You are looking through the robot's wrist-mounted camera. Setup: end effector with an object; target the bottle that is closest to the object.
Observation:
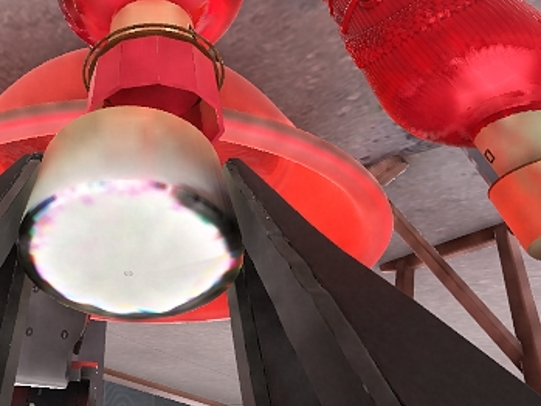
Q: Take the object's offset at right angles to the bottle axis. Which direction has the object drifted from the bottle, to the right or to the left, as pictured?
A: It has drifted to the left.
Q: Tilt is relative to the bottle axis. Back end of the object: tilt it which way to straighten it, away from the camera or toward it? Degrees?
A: Away from the camera, 13°
